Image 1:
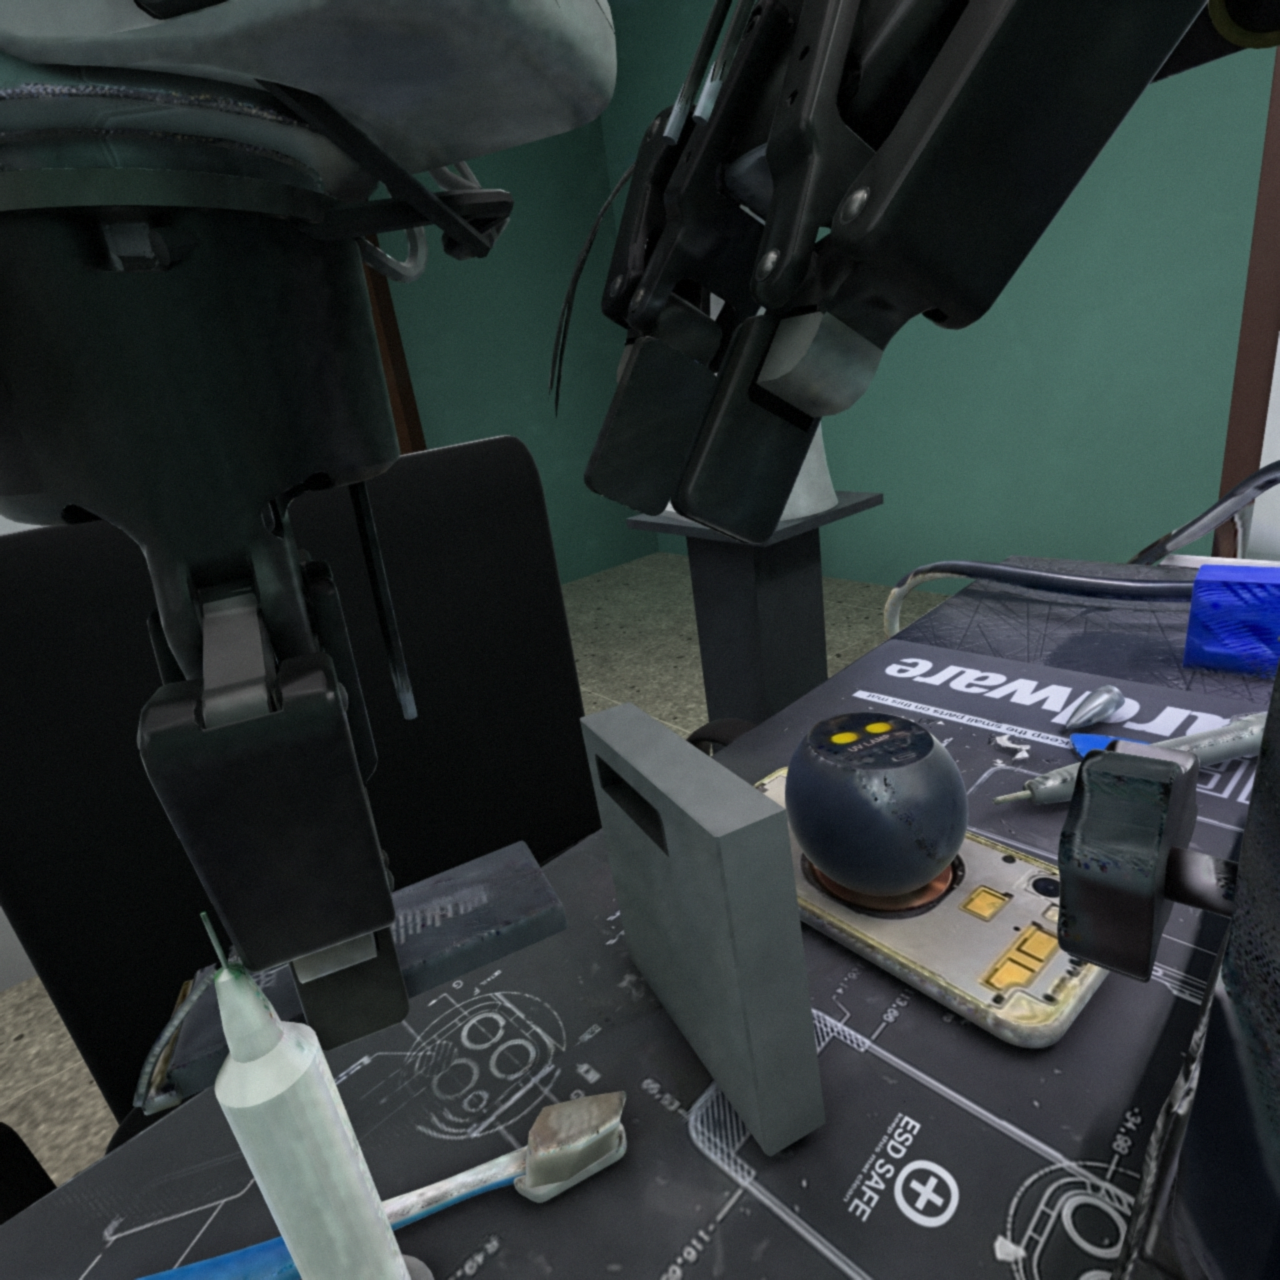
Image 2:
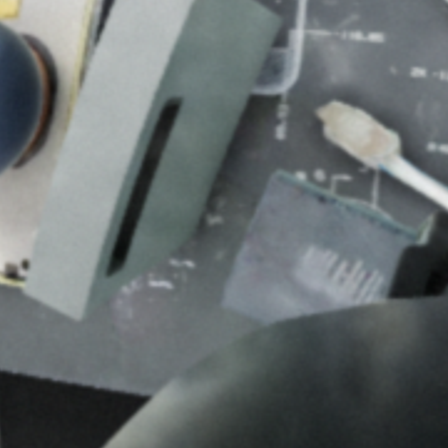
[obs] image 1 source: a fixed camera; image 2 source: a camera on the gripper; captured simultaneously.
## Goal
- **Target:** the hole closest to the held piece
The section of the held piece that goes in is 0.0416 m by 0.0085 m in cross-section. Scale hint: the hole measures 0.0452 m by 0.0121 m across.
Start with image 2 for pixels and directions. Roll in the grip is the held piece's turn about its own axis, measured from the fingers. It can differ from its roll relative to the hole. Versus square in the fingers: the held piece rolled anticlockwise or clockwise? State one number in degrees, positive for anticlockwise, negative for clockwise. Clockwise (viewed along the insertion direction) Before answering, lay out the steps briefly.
Across its leading end, its midline runs from (219, 301) to (272, 169)
Square in the fingers, that would run from (217, 303) to (273, 168)
So it's rolled about 5° anticlockwise
So: 5
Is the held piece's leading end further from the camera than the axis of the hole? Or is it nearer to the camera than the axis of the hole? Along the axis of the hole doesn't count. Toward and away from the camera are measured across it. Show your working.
Image 2: leading end at (244, 237), hole at (141, 189)
Image 1: leading end at (546, 878), hole at (627, 799)
Let g be the gap along the axis, d the offset away from image 2's camera, and s the offset downward in image 2
s ≈ 0.4 mm
In image 2 it looks 31.5 mm out along the axis: 0.95 g + 0.31 d = 31.5
In image 1 it looks 12.9 mm across the axis (down is positive): 0.68 d - 0.73 s = 12.9
Solving: g = 26.8 mm, d = 19.4 mm
So: Further
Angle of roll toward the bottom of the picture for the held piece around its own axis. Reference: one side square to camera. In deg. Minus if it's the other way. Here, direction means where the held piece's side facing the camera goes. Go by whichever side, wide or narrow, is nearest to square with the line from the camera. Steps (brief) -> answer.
Across its leading end, its midline runs from (219, 301) to (272, 169)
Square to the camera, that would run from (214, 306) to (275, 169)
So it's rolled about 19° toward the bottom of the picture
So: 19
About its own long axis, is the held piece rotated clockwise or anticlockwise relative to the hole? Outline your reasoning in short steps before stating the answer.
Across its leading end, its midline runs from (219, 301) to (272, 169)
Matched to the hole, that would run from (219, 302) to (272, 169)
So it's rolled about 2° anticlockwise
So: Anticlockwise
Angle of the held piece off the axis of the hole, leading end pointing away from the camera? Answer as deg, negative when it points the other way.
-1
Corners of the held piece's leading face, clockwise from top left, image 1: (523, 837), (565, 901), (572, 927), (529, 859)
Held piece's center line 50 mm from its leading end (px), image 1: (368, 951)
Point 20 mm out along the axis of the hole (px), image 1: (562, 823)
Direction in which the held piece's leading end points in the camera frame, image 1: [0.90, -0.28, 0.35]
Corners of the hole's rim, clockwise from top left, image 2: (163, 105), (180, 104), (124, 261), (105, 274)
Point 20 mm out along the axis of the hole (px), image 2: (210, 220)
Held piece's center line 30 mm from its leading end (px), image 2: (343, 282)
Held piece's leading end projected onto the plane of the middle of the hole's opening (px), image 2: (159, 198)
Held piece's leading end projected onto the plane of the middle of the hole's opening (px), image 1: (630, 844)
